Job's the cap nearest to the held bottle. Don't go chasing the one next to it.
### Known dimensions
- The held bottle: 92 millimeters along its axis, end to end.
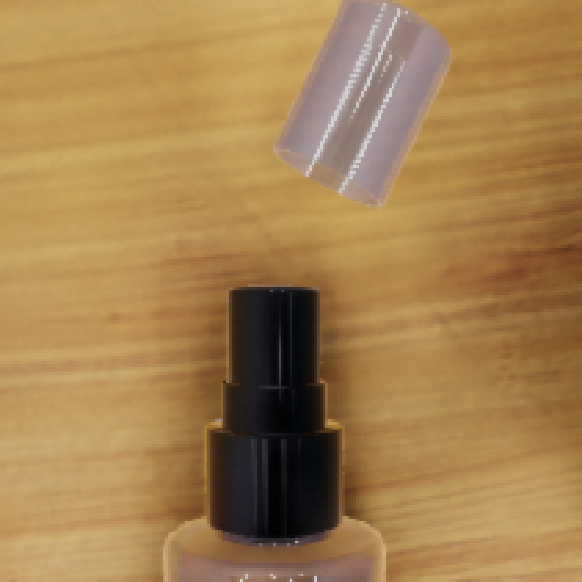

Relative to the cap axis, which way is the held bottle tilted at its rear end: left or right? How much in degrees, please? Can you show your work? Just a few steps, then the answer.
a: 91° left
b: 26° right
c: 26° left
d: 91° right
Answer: Leading end at (273, 287)
30 mm back along its center line: (274, 475)
If it were straight, that would be at (193, 457)
The difference has a component of 81.0 px right
At about 6.13 px/mm, that's 81.0 / 6.13 = 13.2 mm
Its rear end leans asin(13.2 / 30) = 26° that way, so its leading end points left
So: b
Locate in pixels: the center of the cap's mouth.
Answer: (327, 178)
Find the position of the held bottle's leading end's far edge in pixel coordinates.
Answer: (273, 288)
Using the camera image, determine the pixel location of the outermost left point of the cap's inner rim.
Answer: (276, 151)
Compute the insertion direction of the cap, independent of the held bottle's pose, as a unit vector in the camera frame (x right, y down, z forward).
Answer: [0.44, -0.88, -0.19]
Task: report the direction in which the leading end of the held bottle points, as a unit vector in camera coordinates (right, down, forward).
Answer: [0.00, -0.98, -0.22]
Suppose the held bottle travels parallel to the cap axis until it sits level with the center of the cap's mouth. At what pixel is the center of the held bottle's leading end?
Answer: (327, 173)
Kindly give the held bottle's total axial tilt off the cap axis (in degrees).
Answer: 26°
